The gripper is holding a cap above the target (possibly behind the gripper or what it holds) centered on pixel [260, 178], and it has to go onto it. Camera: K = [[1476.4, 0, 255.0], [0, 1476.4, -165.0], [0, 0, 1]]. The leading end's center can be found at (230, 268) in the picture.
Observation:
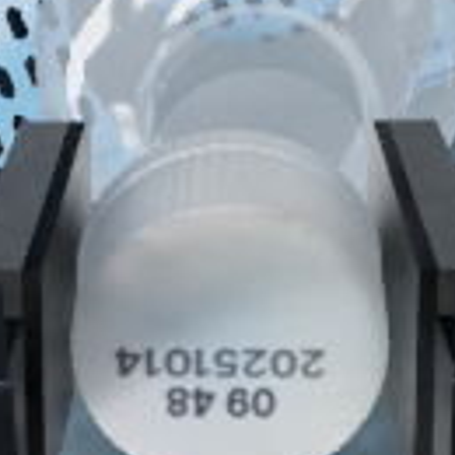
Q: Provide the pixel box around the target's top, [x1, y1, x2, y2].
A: [146, 69, 374, 284]
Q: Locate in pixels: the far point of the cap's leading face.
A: (233, 402)
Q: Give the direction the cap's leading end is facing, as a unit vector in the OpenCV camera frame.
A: [-0.01, -0.24, 0.97]
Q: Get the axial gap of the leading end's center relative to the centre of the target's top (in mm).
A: 15
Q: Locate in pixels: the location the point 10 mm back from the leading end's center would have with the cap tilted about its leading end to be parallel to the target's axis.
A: (230, 318)
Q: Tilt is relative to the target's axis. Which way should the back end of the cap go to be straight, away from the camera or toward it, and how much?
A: Toward the camera, 4 degrees.
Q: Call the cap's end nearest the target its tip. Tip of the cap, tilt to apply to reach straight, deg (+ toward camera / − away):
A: -4°
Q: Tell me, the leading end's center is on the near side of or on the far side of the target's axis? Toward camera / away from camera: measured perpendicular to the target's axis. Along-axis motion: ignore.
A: Far side
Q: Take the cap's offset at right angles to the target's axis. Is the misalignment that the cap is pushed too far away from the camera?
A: Yes
